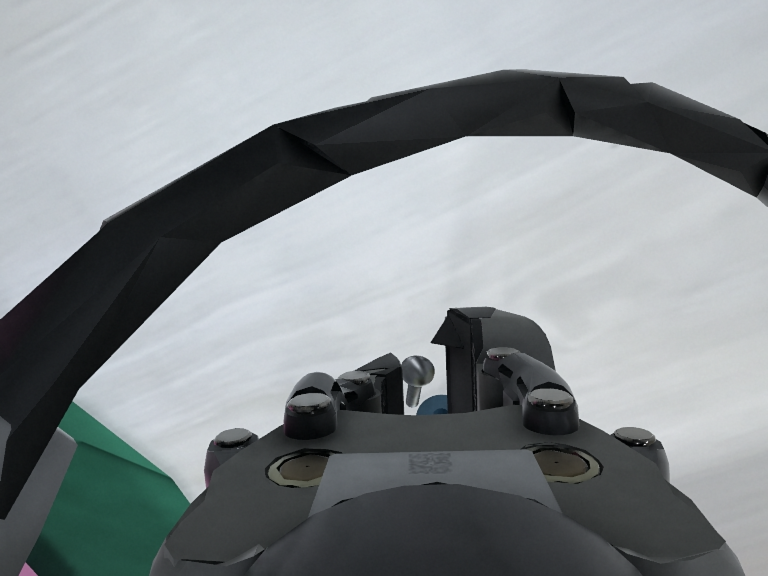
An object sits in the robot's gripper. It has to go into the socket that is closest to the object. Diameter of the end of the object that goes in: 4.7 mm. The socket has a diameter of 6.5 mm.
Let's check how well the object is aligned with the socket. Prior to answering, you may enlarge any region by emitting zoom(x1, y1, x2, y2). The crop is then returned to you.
zoom(340, 330, 470, 460)
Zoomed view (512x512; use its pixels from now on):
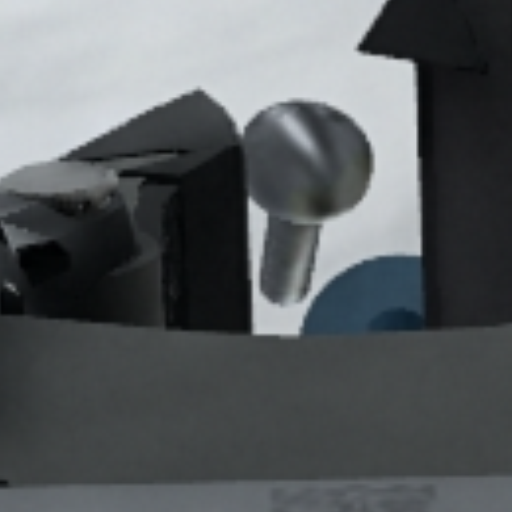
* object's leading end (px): (283, 286)
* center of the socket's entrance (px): (397, 337)
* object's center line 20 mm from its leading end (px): (303, 164)
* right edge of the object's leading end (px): (309, 284)
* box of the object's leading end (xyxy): [258, 263, 309, 309]
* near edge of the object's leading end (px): (287, 309)
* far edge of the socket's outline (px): (390, 309)
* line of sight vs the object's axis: 31°
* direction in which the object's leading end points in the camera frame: [-0.05, 0.68, 0.74]
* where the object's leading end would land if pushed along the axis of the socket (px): (304, 370)
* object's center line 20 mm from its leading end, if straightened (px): (251, 157)
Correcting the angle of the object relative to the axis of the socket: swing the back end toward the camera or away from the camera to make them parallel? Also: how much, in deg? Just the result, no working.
away, 4°
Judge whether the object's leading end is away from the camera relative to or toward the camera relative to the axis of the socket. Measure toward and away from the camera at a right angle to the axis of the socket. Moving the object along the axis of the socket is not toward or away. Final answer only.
toward
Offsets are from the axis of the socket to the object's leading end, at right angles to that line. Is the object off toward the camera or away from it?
toward
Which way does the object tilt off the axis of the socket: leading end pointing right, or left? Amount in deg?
left, 12°
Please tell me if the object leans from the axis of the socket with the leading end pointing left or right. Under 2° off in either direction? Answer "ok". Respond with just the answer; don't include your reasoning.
left
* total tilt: 13°
